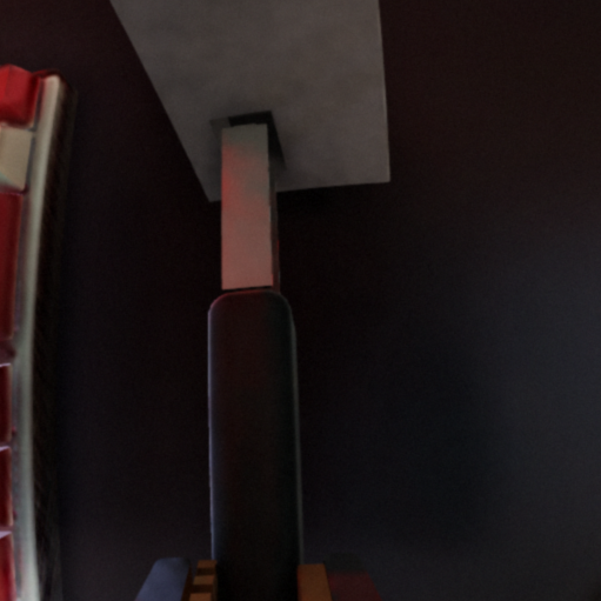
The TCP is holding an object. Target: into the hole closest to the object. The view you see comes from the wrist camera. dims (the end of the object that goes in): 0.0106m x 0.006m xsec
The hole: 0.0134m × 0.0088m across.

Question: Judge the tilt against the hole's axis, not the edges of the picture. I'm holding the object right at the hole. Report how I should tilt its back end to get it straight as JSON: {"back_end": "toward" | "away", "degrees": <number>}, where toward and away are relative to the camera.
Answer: {"back_end": "toward", "degrees": 6}
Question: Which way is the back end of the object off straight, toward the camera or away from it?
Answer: Away from the camera, by 6°.
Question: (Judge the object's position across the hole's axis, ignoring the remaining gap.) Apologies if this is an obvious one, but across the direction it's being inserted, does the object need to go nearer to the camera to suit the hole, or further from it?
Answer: further
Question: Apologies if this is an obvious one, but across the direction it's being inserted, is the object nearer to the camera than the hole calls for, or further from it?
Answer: nearer
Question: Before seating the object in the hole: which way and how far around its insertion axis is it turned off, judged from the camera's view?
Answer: clockwise 4°
